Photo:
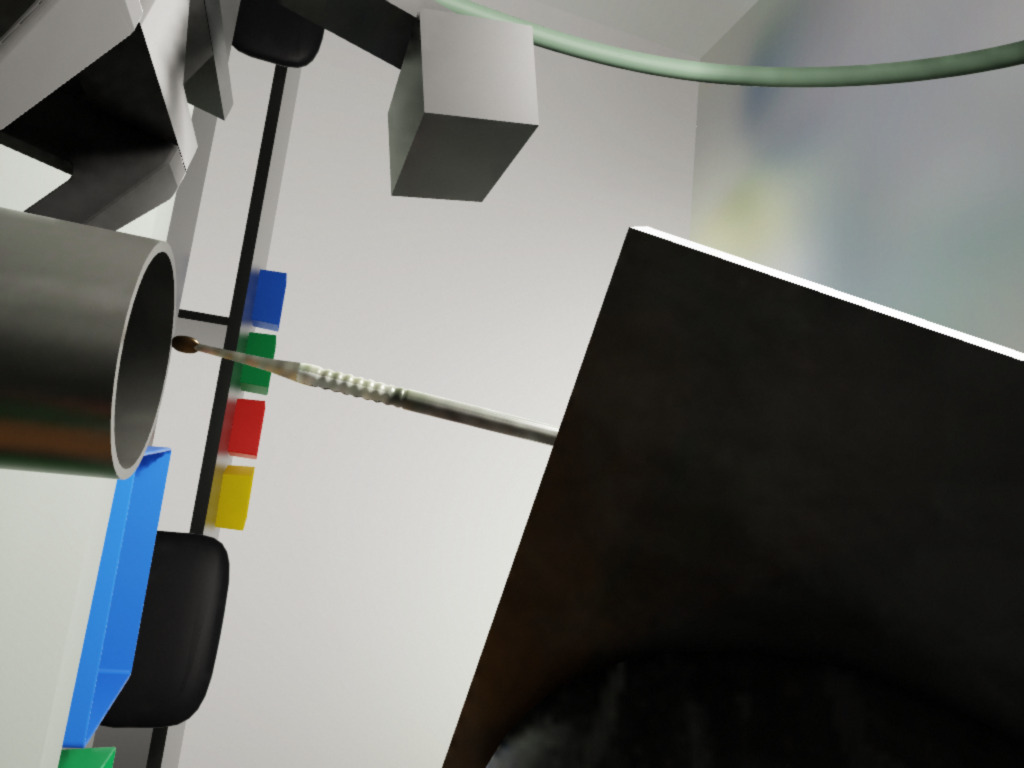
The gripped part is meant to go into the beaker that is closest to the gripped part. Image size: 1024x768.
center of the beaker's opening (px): (147, 360)
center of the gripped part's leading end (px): (172, 341)
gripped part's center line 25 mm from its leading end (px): (302, 373)
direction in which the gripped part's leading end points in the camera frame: [-0.96, -0.25, -0.12]
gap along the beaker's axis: 4 mm
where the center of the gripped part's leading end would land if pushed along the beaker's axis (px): (149, 337)

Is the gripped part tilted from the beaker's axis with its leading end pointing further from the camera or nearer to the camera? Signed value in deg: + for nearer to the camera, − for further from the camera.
-10

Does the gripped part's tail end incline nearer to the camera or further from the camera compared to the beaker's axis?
nearer
